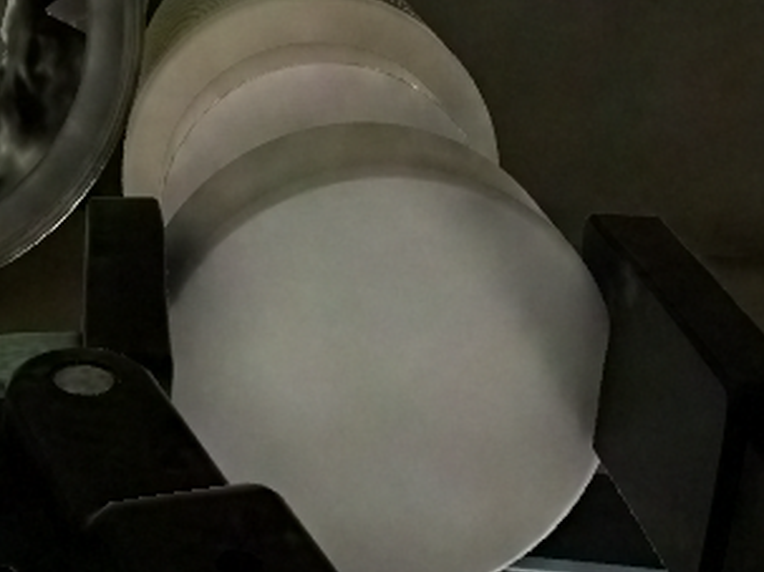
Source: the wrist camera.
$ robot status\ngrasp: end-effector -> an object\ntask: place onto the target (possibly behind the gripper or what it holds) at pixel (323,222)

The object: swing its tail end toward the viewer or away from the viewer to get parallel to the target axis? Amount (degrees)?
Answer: toward, 5°
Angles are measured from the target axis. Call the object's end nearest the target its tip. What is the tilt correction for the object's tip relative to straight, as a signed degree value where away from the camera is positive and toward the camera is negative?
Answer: +5°
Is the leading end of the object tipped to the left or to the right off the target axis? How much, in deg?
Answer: left, 2°
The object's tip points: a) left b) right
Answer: a
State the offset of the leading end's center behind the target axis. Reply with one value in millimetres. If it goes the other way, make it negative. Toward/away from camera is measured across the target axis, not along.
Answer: +3.6
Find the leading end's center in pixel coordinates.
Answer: (352, 331)
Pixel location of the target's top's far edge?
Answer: (370, 374)
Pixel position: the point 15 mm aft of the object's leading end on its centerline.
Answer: (377, 394)
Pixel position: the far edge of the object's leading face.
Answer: (411, 522)
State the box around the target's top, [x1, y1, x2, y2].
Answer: [159, 64, 490, 378]
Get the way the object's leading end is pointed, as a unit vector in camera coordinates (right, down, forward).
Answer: [0.01, -0.22, 0.97]
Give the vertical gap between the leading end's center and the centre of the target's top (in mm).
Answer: 29.4 mm
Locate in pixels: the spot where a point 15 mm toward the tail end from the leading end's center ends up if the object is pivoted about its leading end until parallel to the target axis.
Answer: (368, 384)
